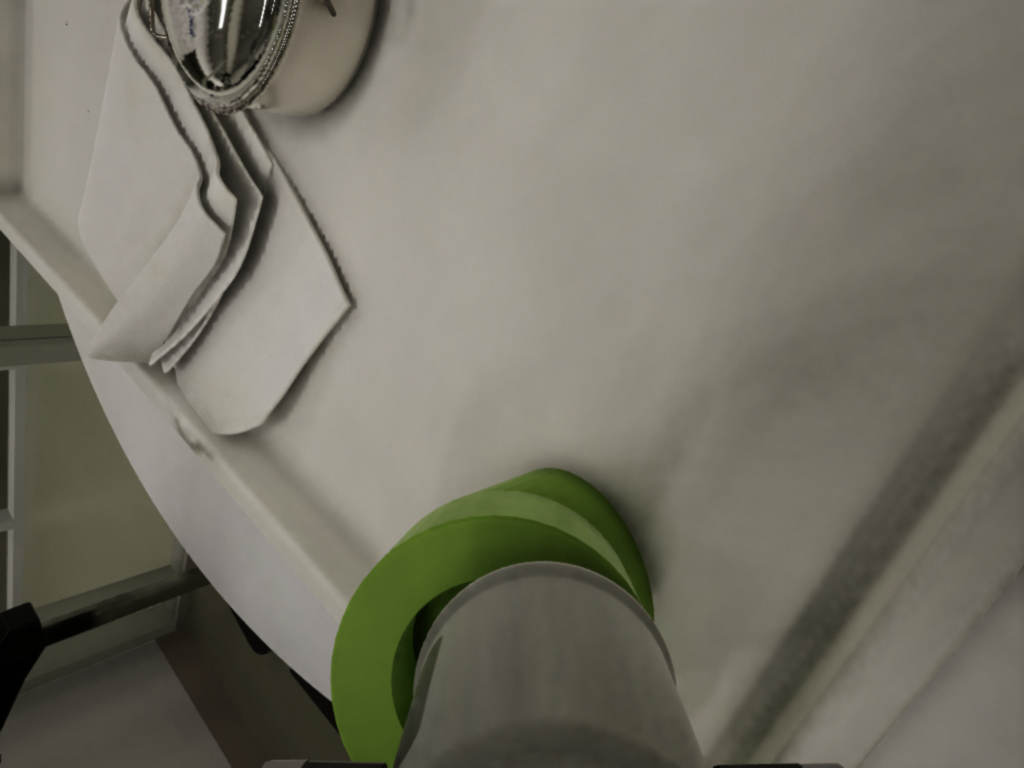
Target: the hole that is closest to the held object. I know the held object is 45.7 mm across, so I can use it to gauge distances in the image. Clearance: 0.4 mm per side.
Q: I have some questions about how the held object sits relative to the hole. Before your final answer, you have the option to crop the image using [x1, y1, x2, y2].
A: [210, 168, 810, 768]
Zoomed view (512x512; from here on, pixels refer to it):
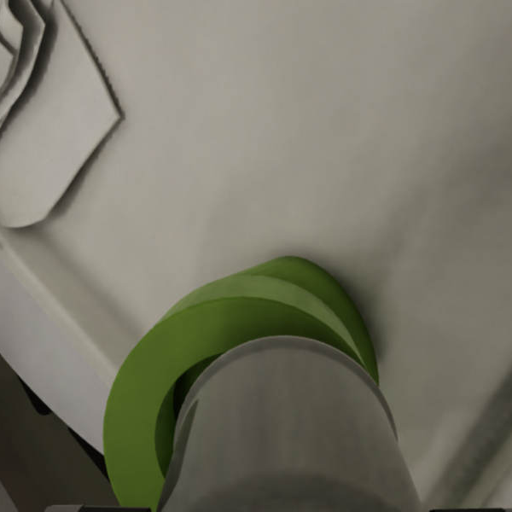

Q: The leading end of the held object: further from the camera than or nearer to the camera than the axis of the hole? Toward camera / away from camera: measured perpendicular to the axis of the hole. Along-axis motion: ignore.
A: Nearer

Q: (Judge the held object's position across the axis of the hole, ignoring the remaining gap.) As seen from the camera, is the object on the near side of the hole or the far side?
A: near

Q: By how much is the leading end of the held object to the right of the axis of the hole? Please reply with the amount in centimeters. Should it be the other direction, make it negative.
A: 0.99

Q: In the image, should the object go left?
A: Yes

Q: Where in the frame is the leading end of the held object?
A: x=285, y=445

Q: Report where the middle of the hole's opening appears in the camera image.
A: x=242, y=439

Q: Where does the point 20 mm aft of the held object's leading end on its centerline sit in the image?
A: x=287, y=498

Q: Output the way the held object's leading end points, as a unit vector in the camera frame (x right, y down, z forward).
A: [0.03, 0.02, 1.00]

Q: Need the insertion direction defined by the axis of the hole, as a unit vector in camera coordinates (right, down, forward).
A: [0.04, 0.01, 1.00]

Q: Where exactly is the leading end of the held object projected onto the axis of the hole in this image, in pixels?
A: x=232, y=504

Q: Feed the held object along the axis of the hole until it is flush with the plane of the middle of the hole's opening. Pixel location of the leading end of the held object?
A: x=284, y=392
